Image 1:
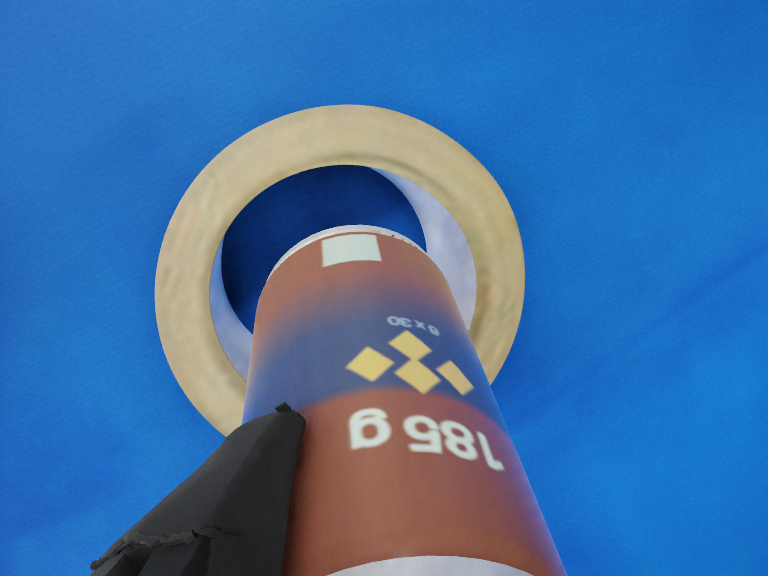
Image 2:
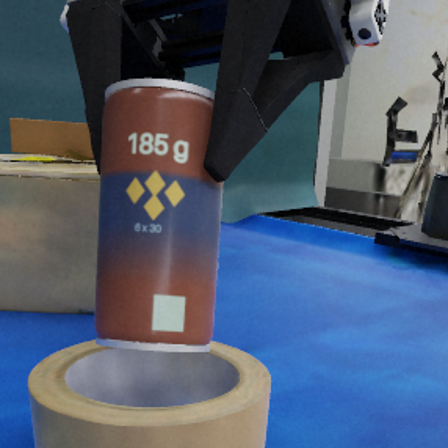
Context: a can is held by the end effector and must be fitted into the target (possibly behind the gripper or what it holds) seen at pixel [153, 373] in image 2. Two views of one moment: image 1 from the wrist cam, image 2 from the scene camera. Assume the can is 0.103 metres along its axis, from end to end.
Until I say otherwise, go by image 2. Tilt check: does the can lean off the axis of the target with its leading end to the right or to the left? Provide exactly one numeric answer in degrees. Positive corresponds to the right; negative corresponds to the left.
-3

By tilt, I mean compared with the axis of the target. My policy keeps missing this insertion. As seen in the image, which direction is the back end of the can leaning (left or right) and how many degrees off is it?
Right, 3 degrees

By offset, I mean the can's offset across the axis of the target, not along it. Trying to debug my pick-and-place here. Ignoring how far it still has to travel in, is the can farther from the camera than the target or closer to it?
Farther

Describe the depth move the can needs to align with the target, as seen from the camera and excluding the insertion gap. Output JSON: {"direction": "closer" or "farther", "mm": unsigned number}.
{"direction": "closer", "mm": 1.2}

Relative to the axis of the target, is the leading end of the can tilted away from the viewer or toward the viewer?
Toward

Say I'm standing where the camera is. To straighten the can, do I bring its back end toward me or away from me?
Toward

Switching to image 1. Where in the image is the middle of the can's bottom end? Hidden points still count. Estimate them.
[354, 310]

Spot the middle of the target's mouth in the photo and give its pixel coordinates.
[348, 296]

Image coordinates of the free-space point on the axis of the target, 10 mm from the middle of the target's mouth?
[354, 304]

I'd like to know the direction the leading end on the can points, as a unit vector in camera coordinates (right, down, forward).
[-0.11, -0.48, 0.87]

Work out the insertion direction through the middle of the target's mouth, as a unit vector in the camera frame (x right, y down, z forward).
[-0.20, -0.22, 0.95]

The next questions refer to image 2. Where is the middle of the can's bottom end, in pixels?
[153, 347]

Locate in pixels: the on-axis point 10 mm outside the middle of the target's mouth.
[153, 351]

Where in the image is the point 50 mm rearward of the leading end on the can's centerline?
[159, 230]

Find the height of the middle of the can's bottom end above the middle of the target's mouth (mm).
11.9 mm

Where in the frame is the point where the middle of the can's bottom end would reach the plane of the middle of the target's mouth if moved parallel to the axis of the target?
[153, 372]

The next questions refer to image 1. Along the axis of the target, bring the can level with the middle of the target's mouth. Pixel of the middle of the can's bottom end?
[348, 300]

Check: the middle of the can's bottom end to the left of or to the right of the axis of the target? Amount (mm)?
Left, 0.2 mm
